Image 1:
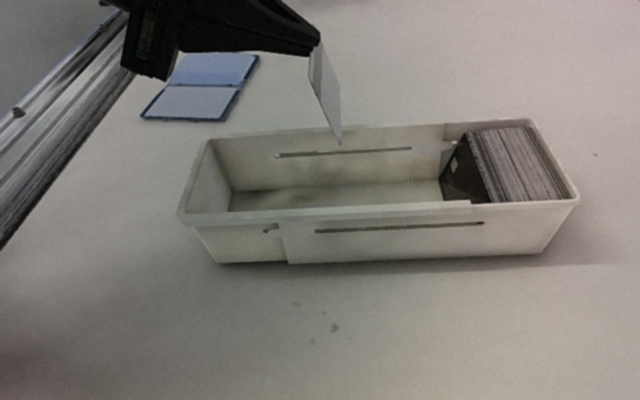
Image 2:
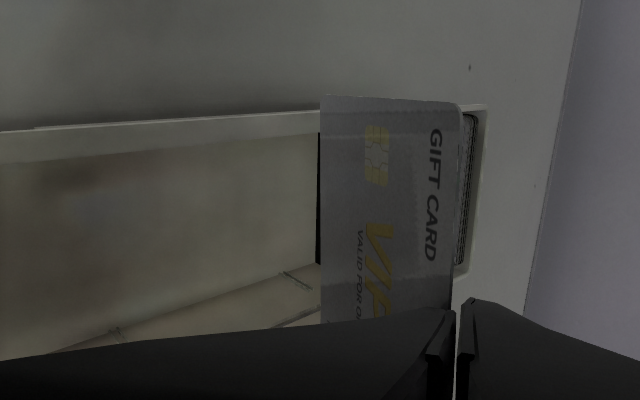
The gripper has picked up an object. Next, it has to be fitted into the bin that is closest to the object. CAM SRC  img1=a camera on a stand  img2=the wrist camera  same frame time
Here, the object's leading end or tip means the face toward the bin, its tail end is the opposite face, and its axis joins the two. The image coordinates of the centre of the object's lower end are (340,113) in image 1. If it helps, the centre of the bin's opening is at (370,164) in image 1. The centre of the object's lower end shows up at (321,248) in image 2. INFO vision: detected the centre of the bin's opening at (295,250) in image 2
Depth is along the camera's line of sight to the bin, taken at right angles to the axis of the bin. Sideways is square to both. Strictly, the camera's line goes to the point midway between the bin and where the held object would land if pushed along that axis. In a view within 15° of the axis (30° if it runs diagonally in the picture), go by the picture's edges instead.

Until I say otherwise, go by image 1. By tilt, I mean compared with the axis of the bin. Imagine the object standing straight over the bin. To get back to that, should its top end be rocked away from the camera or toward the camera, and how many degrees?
Toward the camera, 2 degrees.

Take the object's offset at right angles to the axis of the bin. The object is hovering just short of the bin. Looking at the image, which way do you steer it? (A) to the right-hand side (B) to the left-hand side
A

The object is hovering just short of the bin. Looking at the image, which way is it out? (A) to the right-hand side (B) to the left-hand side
B

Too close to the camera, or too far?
Too far.
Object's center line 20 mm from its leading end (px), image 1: (330,90)
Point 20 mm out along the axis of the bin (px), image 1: (370,143)
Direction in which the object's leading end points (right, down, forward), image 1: [0.38, 0.69, 0.62]
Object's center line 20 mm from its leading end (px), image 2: (356,272)
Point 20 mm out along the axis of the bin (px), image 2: (333,267)
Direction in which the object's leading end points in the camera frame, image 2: [-0.43, -0.22, 0.87]
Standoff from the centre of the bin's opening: 35.1 mm
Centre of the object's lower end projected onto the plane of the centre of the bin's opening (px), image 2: (249,218)
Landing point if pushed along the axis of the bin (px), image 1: (342,152)
